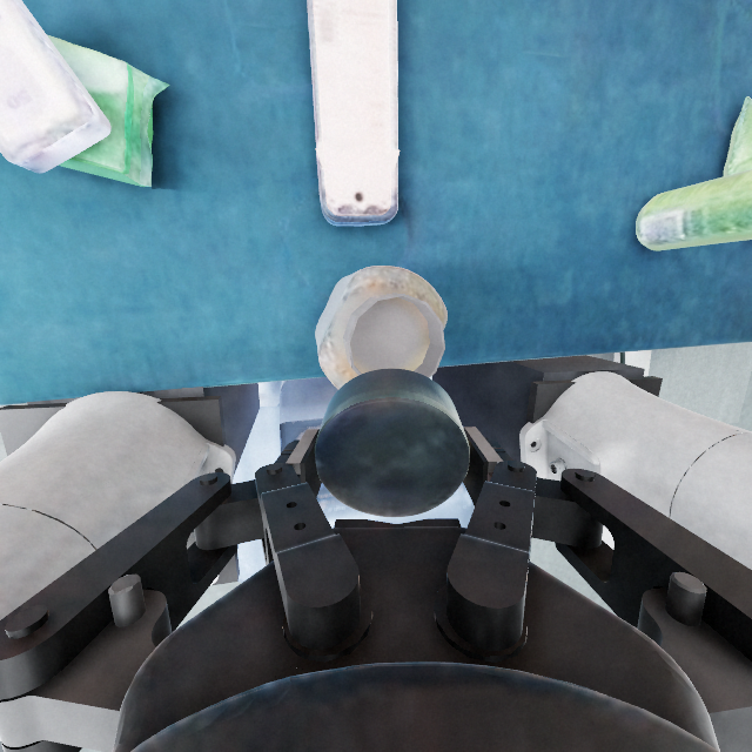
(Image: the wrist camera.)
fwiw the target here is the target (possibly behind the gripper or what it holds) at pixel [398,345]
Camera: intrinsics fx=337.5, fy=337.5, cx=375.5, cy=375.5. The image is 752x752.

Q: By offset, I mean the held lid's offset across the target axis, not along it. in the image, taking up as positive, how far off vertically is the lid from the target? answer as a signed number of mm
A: -32 mm
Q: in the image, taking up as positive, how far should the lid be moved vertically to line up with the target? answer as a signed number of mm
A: +32 mm
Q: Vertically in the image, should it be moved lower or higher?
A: Higher
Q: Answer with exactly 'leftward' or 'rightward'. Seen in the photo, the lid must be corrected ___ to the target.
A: rightward
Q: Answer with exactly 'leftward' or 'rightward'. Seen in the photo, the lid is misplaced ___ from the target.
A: leftward
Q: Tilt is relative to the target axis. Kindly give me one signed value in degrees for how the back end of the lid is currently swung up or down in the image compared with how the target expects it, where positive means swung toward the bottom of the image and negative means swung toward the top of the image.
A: +12.3°
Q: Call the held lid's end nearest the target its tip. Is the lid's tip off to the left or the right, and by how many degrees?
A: The right, 12.4°
